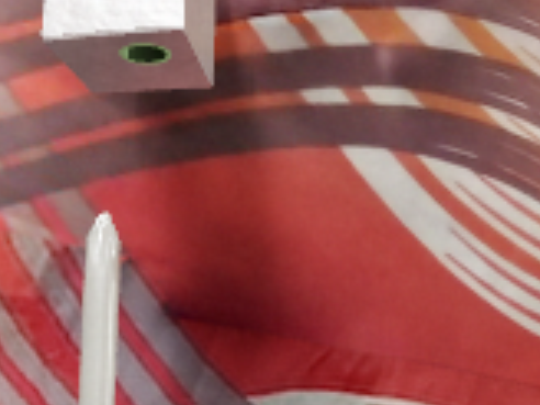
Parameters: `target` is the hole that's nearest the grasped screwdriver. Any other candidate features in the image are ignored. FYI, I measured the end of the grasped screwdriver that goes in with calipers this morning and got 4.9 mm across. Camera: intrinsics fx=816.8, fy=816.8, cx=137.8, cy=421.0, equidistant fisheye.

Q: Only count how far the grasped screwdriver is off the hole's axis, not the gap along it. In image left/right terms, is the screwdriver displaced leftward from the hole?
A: Yes

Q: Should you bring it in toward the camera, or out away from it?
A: In toward the camera

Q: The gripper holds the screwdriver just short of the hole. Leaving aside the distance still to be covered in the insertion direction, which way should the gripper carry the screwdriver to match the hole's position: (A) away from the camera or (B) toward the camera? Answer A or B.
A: B

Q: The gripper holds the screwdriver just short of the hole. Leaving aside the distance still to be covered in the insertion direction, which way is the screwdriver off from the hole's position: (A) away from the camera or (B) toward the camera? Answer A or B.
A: A
